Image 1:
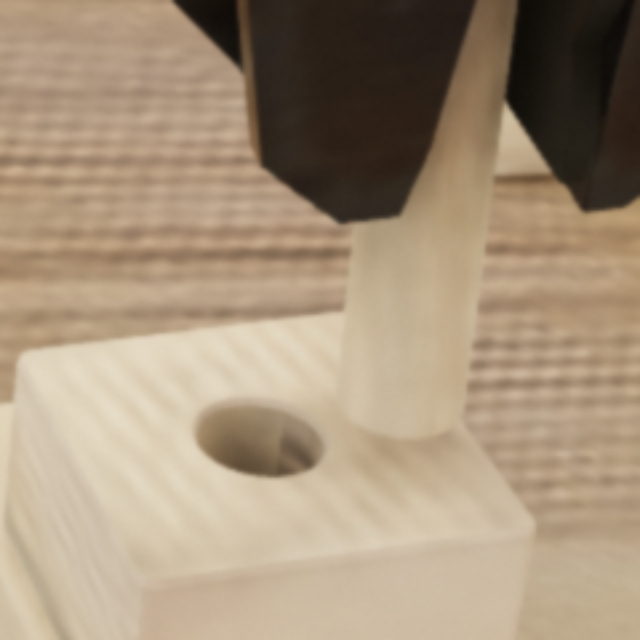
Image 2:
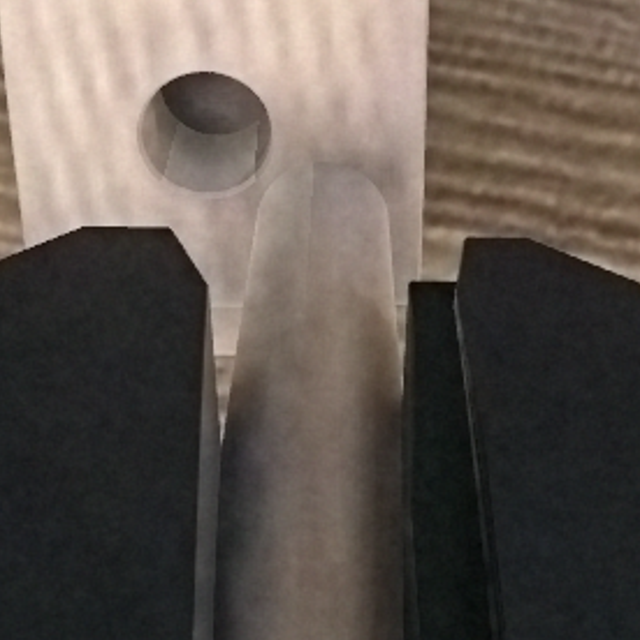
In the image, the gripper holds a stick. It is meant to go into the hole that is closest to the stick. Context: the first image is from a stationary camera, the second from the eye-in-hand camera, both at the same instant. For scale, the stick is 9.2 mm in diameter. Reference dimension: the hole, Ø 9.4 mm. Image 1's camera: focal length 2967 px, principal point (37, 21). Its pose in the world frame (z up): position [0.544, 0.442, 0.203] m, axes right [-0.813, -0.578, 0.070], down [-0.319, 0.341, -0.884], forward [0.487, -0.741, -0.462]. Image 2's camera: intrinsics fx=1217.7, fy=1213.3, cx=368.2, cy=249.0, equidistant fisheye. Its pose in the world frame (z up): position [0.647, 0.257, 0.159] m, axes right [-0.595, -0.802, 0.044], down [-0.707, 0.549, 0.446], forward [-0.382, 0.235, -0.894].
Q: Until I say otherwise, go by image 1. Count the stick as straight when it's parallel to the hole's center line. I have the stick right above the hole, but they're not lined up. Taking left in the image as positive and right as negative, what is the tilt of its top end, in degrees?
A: 2°
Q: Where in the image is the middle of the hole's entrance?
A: (261, 433)
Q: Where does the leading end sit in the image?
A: (399, 405)
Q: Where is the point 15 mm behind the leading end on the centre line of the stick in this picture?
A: (420, 227)
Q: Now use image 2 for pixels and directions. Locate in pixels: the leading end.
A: (322, 220)
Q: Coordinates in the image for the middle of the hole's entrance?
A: (205, 137)
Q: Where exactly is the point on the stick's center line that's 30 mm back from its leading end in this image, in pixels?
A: (313, 477)
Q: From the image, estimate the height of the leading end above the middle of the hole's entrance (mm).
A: 4 mm
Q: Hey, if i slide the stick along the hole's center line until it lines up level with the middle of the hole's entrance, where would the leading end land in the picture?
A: (322, 194)
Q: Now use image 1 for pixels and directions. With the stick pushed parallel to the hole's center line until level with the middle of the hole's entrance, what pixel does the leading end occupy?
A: (391, 455)
